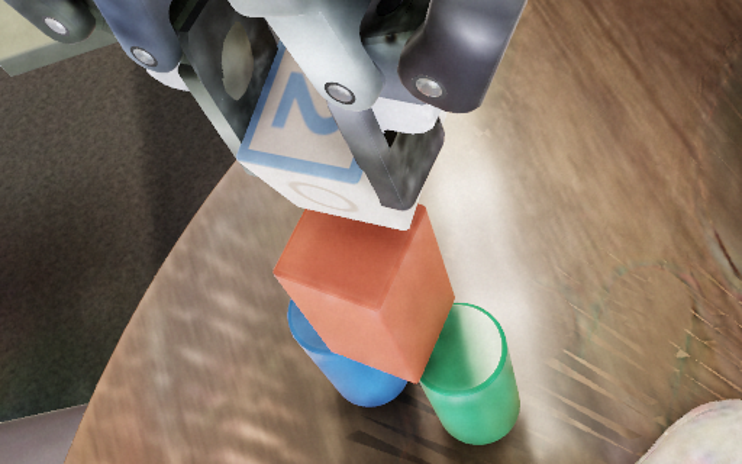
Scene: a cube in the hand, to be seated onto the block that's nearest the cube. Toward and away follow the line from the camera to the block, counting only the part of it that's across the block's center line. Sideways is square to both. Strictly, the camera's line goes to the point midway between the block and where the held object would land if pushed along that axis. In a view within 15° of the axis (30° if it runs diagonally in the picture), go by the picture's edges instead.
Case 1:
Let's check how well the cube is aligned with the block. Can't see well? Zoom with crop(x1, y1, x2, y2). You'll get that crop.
crop(200, 34, 630, 464)
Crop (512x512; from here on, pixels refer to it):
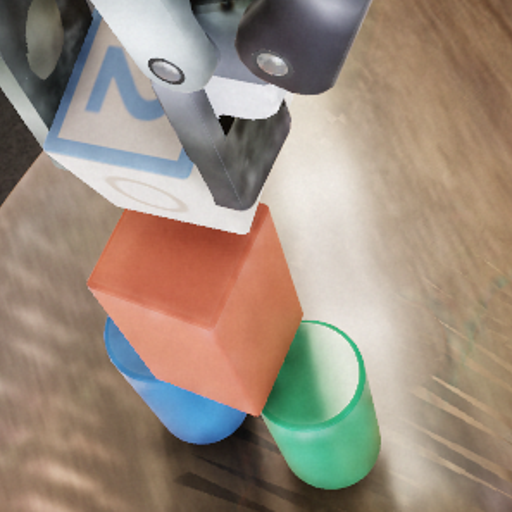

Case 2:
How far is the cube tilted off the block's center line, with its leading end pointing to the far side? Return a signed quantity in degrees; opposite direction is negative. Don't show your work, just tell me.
2.4

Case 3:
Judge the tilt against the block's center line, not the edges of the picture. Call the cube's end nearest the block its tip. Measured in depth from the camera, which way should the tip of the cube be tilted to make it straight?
Toward the camera

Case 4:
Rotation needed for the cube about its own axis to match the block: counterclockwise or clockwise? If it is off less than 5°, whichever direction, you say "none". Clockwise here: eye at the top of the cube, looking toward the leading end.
none

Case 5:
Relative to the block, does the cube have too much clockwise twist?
No.

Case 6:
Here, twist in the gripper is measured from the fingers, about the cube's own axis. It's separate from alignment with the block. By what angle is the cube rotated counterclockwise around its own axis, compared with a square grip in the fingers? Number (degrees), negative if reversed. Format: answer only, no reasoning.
1.2

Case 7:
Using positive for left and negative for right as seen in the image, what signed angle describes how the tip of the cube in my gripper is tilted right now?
-11.9°

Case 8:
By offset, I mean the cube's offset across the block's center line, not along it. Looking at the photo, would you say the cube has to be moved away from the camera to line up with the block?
No

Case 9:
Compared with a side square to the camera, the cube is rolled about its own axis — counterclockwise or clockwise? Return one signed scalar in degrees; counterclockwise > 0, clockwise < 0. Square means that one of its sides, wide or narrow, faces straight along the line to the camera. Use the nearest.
30.4
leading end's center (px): (204, 150)
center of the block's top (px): (176, 243)
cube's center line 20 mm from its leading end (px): (163, 108)
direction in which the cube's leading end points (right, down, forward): [0.38, 0.31, 0.87]

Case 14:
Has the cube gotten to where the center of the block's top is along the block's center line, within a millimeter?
no
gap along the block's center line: 1.30 cm
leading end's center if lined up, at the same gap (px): (161, 214)
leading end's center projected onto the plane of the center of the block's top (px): (217, 182)
